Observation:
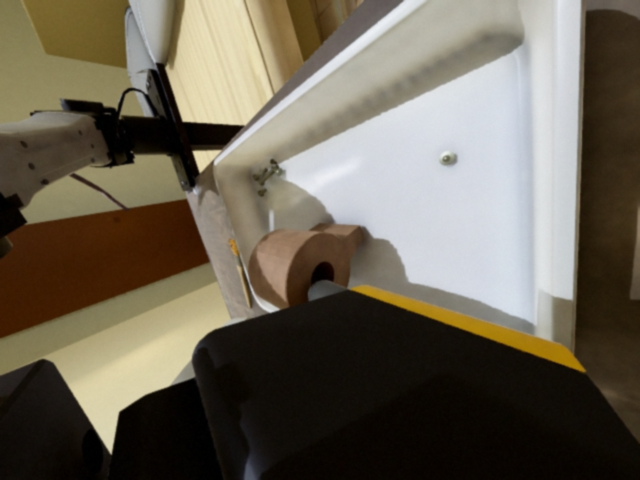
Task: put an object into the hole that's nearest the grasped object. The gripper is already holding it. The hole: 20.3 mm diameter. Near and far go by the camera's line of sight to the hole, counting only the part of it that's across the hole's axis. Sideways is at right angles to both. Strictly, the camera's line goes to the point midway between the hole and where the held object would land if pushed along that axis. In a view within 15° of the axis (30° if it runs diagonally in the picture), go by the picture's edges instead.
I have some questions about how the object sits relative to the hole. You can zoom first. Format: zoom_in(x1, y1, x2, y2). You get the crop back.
zoom_in(260, 250, 360, 350)
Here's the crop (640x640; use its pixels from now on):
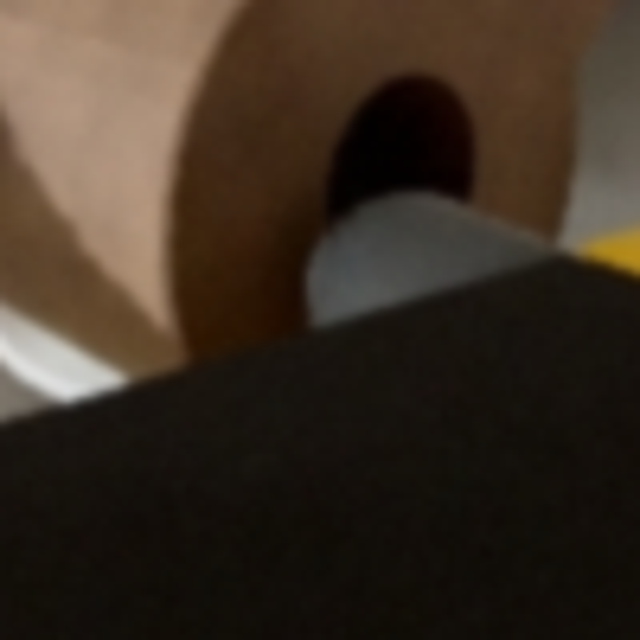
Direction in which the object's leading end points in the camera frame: [-0.52, -0.12, 0.84]
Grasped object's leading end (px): (363, 265)
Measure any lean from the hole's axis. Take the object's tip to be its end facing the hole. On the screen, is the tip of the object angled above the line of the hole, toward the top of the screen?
Yes
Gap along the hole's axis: 1 mm
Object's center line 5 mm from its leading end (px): (391, 284)
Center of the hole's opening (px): (405, 179)
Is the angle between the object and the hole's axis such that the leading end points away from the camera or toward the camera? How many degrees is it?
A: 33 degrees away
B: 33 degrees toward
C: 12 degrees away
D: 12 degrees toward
C
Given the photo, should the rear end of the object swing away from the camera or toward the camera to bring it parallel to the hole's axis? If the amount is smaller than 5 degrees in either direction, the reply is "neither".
Away
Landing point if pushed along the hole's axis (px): (353, 261)
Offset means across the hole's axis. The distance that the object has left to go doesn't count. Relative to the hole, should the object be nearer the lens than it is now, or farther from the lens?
Farther
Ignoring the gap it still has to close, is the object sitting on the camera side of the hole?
Yes
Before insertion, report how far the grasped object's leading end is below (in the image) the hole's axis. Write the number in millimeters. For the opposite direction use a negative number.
9
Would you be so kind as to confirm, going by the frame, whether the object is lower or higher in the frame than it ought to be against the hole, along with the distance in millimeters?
Lower, 9 mm
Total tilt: 13 degrees
